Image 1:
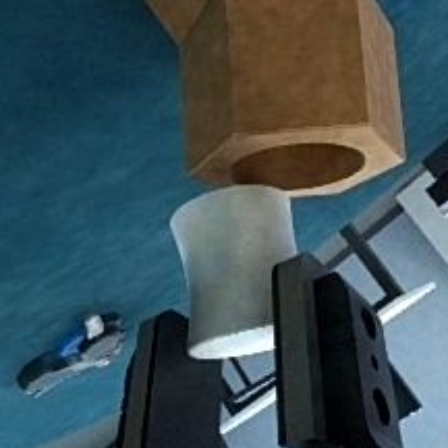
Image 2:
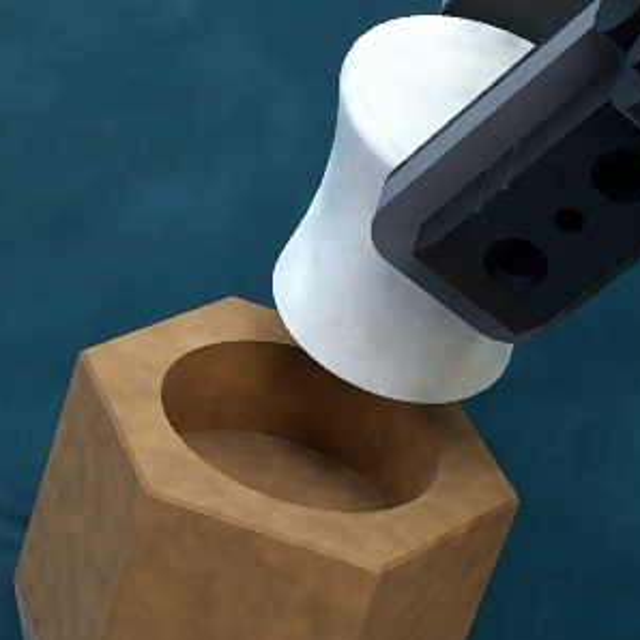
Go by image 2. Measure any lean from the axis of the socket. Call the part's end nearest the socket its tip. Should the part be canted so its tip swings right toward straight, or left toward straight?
Right
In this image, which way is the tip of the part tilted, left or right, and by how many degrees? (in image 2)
Left, 4 degrees
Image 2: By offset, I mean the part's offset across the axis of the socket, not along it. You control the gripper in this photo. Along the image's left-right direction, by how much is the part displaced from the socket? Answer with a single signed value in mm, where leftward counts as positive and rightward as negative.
-5.4 mm
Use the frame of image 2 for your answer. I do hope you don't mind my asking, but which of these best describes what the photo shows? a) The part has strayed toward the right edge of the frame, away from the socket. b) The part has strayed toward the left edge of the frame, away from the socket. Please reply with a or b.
a
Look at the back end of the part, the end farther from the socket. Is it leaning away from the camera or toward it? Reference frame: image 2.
Toward it
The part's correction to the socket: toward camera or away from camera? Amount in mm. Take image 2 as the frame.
Toward camera, 15.2 mm.
